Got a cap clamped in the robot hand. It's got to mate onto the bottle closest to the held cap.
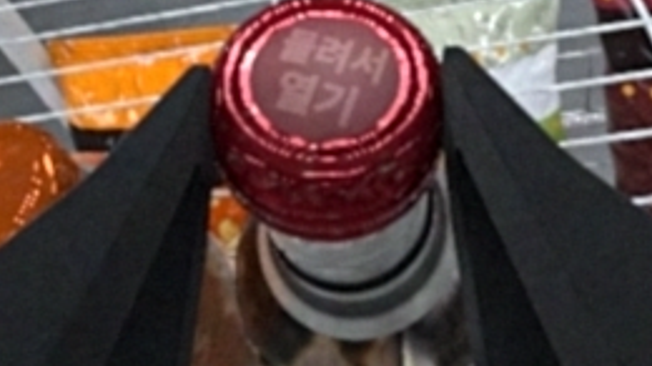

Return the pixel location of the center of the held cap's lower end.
[328, 132]
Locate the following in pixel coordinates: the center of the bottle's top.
[335, 165]
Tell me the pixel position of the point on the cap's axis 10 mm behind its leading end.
[326, 96]
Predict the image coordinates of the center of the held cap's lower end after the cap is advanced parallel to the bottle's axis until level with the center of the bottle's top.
[349, 189]
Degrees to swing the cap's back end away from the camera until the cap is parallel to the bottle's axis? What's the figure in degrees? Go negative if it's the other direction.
-1
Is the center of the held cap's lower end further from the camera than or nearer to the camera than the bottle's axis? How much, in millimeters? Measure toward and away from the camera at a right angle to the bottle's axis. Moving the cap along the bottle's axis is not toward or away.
5.6 mm nearer
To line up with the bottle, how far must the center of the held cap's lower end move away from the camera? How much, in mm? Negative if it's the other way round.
5.6
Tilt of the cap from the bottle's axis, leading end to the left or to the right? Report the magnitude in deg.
9° left
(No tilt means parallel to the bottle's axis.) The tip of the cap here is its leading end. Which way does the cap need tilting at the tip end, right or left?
Right
